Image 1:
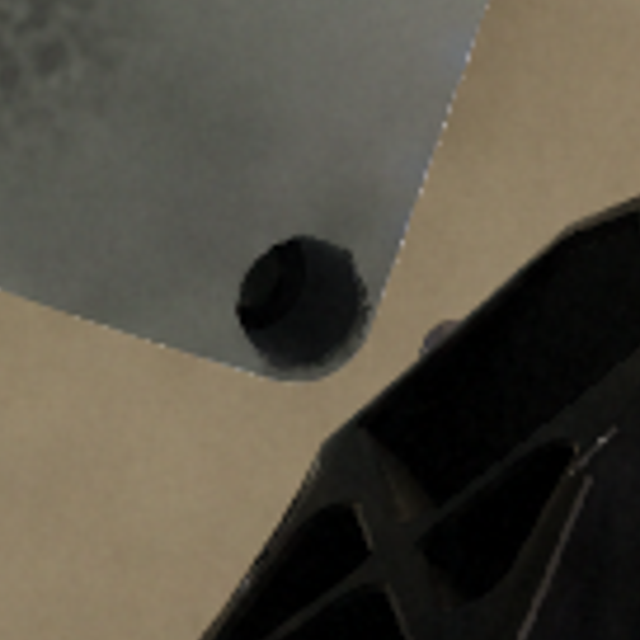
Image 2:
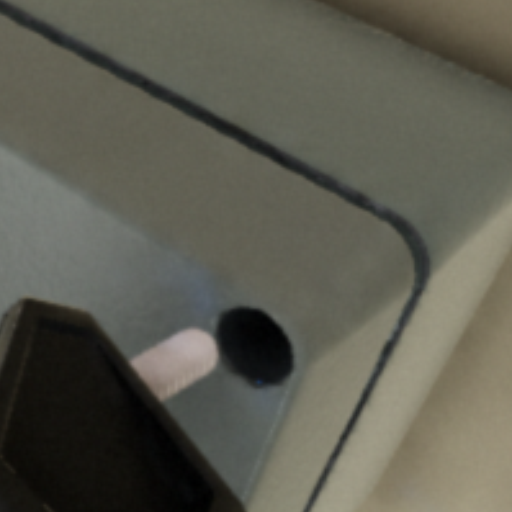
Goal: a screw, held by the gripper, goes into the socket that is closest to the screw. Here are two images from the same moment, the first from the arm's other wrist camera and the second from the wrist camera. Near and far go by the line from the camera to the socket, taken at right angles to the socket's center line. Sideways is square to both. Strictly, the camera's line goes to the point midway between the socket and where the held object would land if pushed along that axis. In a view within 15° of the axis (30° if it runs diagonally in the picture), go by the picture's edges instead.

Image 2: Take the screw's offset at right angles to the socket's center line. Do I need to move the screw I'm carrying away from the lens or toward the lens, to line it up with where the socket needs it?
I need to move it away from the lens.

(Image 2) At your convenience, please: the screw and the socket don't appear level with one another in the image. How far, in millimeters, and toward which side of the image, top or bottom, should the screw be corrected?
Toward the bottom, 3 mm

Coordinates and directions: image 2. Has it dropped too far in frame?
No

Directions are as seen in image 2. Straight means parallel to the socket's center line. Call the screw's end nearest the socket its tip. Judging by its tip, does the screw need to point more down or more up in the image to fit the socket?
up

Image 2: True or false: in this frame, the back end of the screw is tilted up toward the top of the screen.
True

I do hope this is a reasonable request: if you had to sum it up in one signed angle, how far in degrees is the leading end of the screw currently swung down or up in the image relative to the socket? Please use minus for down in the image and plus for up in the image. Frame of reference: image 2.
-5°
